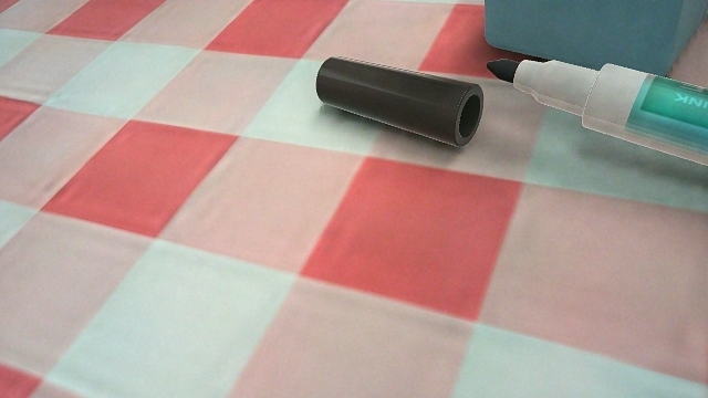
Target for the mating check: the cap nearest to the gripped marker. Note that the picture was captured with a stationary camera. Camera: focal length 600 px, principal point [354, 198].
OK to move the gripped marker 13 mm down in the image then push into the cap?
Not yet. Swing the gripped marker's tail end 3° up in the image and 4° towards the camera, pivoting on its leading end. Then make that move, and slide it straight in.
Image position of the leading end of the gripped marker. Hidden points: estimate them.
[487, 64]
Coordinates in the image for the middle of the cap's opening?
[469, 116]
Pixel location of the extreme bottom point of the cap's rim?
[463, 137]
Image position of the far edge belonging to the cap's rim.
[477, 117]
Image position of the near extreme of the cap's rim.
[461, 115]
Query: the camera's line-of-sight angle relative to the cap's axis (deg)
68°
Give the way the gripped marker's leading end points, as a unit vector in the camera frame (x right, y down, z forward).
[-0.83, -0.36, 0.43]
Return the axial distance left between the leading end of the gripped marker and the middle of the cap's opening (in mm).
1 mm
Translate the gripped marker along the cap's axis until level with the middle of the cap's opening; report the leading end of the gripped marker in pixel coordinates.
[485, 64]
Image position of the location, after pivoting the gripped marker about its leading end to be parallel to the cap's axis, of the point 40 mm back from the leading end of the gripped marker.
[660, 101]
